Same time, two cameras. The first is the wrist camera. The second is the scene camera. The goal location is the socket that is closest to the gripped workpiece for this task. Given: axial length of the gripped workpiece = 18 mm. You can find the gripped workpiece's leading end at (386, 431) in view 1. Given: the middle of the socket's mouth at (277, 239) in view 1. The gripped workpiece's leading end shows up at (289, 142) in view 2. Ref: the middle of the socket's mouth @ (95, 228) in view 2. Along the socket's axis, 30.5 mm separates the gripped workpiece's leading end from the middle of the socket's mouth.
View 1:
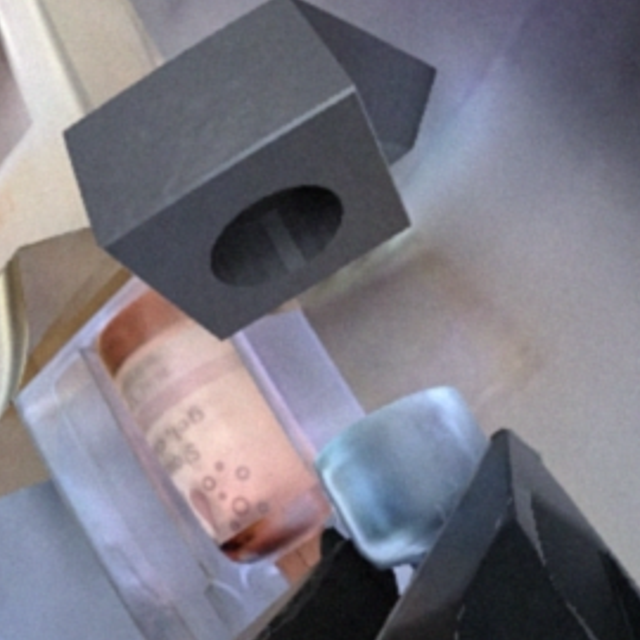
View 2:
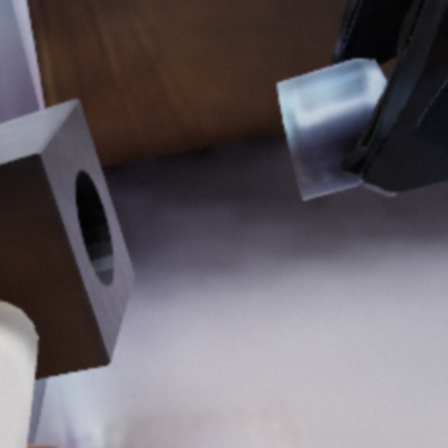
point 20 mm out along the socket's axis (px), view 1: (347, 365)
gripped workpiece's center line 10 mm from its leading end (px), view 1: (432, 513)
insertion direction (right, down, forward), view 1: [-0.47, -0.75, 0.46]
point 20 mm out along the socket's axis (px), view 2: (223, 194)
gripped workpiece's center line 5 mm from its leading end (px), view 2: (327, 131)
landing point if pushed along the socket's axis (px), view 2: (87, 199)
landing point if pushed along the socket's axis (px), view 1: (269, 219)

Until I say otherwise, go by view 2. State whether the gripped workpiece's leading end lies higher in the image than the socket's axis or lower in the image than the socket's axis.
higher

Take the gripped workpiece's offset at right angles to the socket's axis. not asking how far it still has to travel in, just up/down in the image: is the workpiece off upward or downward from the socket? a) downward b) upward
b

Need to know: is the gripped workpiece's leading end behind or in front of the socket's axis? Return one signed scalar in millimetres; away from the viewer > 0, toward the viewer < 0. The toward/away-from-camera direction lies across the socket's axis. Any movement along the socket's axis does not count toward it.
-1

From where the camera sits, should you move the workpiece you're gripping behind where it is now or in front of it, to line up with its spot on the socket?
Behind

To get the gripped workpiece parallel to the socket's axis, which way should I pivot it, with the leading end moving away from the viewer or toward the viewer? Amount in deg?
toward, 0.8°
